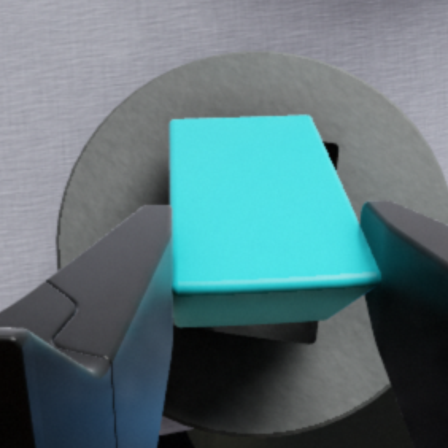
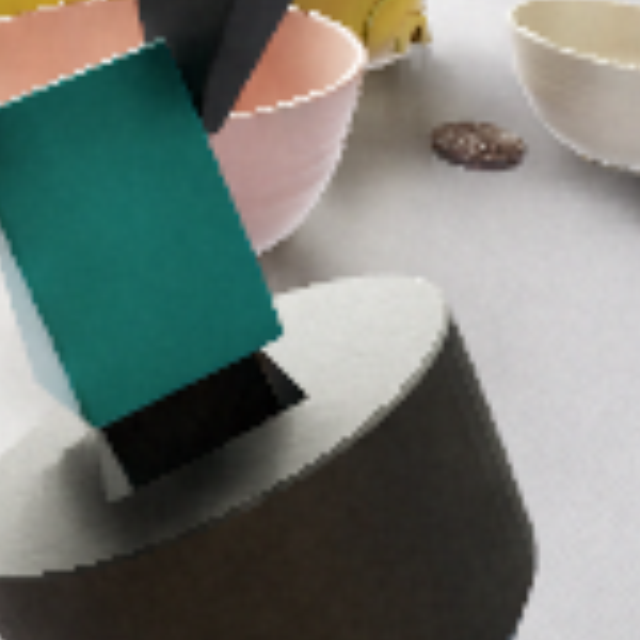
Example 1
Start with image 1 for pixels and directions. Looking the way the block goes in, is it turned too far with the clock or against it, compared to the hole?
Against it
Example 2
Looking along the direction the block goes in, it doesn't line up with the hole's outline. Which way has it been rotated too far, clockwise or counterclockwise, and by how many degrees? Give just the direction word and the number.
counterclockwise 12
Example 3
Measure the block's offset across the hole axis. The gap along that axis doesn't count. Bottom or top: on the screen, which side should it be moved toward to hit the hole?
bottom
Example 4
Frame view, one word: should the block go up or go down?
down
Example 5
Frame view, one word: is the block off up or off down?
up
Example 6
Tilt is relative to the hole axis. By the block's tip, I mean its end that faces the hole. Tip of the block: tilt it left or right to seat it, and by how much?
Right by 5°
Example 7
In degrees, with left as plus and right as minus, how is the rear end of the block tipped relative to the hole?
-5°
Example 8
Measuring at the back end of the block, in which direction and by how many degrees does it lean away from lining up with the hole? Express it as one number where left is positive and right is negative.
-5°
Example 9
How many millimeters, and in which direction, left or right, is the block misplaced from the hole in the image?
2 mm, left
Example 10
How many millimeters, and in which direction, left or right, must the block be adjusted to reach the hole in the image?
2 mm, right
